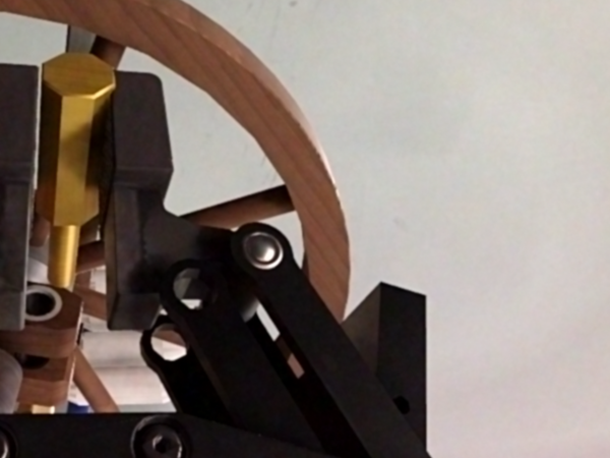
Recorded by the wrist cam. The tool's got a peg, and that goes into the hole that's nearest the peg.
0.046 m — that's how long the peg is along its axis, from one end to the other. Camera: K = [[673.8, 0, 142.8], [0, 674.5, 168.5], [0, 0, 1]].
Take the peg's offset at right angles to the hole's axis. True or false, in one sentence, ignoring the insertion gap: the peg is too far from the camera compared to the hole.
True, it is too far from the camera.

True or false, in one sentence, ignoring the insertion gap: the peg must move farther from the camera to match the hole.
False, it must not move farther from the camera.

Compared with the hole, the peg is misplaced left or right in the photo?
Right

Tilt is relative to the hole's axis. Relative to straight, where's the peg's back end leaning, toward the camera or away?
It's leaning toward the camera.
